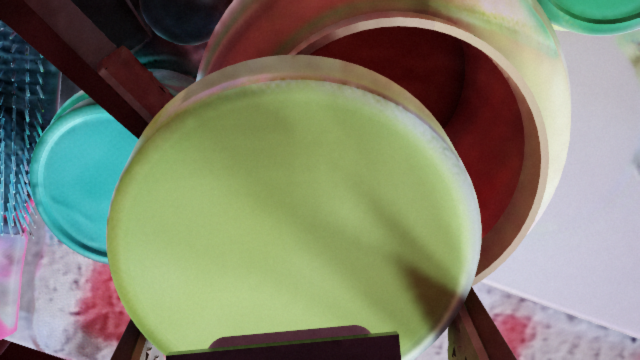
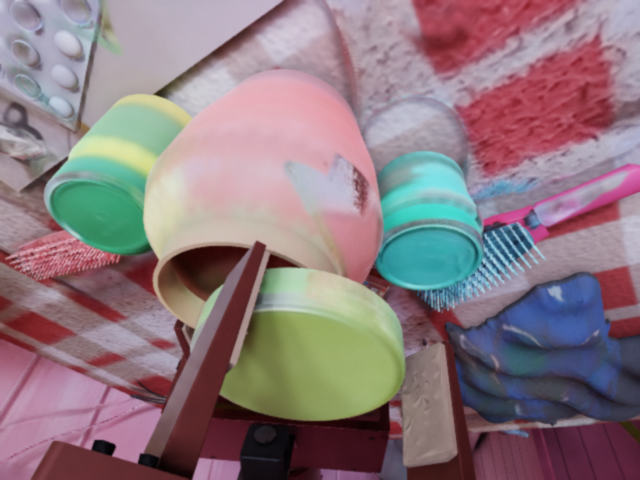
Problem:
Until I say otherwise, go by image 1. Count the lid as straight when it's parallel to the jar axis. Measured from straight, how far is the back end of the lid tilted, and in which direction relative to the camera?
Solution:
6°, away from the camera

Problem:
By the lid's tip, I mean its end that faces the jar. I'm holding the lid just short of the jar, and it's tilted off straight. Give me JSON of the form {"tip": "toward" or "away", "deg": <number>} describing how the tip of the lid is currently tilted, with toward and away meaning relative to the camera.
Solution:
{"tip": "toward", "deg": 6}

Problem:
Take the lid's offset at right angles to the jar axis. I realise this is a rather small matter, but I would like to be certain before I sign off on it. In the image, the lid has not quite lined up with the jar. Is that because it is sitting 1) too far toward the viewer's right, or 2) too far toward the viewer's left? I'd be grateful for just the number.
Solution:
2

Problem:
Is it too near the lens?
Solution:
No

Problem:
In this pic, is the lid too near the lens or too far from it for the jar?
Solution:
Too far

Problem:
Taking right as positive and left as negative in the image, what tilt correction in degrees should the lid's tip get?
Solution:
3°

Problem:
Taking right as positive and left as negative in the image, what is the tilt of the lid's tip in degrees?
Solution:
-3°

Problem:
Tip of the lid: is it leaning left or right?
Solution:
Left.
